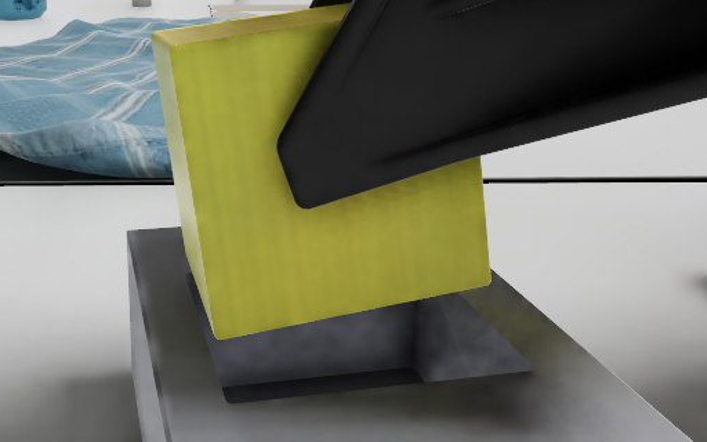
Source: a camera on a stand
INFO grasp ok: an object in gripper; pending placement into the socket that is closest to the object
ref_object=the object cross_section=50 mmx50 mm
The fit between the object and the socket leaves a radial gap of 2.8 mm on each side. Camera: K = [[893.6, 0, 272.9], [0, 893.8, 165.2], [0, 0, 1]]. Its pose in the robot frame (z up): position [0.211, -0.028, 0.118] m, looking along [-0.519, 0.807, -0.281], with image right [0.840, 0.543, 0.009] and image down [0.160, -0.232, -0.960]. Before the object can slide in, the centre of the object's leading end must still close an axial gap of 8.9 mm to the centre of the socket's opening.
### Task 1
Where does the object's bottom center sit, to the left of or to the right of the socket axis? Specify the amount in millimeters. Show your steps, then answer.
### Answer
Bottom at (322, 270), socket at (340, 316)
Gap along the axis ≈ 8.9 mm
Pushed straight in, it lands at (321, 310)
Its miss has a component of 19.1 px to the left
Scale that way ≈ 4.99 px/mm
Offset = 19.1 / 4.99 = 3.8 mm
=> 3.8 mm left
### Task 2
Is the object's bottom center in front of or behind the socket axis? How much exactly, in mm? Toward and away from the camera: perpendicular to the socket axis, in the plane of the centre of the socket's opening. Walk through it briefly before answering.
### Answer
Bottom at (322, 270), socket at (340, 316)
Gap along the axis ≈ 8.9 mm
Pushed straight in, it lands at (321, 310)
Its miss has a component of 4.4 px away from the viewer
Scale that way ≈ 2.18 px/mm
Offset = 4.4 / 2.18 = 2.0 mm
=> 2.0 mm behind
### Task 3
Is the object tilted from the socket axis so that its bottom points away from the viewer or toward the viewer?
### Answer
Toward
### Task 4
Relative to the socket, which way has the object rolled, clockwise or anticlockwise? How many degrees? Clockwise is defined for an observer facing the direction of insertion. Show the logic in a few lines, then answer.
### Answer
Across its bottom, its midline runs from (199, 294) to (440, 247)
Matched to the socket, that would run from (199, 295) to (439, 246)
So it's rolled about 1° clockwise
=> 1° clockwise
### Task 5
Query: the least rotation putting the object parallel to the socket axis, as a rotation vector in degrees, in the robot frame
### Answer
[-1, 9, 0]
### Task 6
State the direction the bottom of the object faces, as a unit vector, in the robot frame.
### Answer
[0.15, 0.02, -0.99]
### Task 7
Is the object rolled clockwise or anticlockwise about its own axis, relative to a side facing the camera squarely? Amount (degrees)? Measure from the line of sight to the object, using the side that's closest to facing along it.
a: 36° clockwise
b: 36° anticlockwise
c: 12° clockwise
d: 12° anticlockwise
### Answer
d
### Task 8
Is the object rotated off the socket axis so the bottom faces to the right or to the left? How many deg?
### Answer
8° right
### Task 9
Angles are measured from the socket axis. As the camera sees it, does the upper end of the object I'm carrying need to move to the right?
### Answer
Yes
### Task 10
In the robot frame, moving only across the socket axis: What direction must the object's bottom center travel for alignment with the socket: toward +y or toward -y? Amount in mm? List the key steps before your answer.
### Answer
Move to the right ≈ 3.8 mm, along [0.88, 0.48, 0.00]
Move away from the viewer ≈ -2.0 mm, along [-0.48, 0.88, 0.00]
y: 3.8 × 0.48 + -2.0 × 0.88 = 0.1 mm
=> 0.1 mm +y
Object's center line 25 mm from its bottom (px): (307, 148)
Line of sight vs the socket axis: 64°
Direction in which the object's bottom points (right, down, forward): [0.13, 0.97, 0.22]
